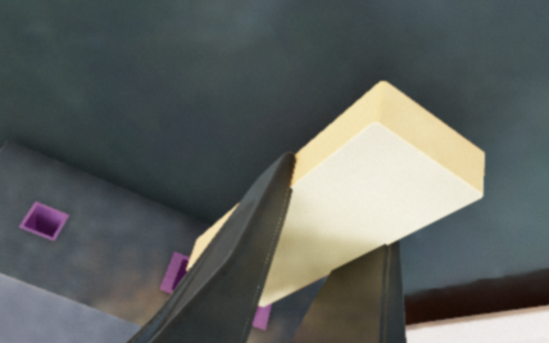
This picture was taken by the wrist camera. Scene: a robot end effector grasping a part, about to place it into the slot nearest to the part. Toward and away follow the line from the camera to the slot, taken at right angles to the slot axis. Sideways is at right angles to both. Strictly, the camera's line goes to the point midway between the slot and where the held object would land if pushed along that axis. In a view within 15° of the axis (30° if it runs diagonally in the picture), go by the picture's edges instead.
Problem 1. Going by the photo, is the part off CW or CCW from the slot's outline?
It's off 2° CCW.

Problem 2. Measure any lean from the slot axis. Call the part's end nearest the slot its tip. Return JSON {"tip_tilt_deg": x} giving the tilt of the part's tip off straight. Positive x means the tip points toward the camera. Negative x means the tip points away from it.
{"tip_tilt_deg": -5}

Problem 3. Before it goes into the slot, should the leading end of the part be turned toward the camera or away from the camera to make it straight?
toward

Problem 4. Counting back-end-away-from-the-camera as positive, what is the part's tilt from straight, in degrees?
-5 degrees

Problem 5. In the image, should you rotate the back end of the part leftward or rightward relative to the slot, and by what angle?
Leftward, 12°

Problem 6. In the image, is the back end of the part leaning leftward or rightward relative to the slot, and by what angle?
Rightward, 12°
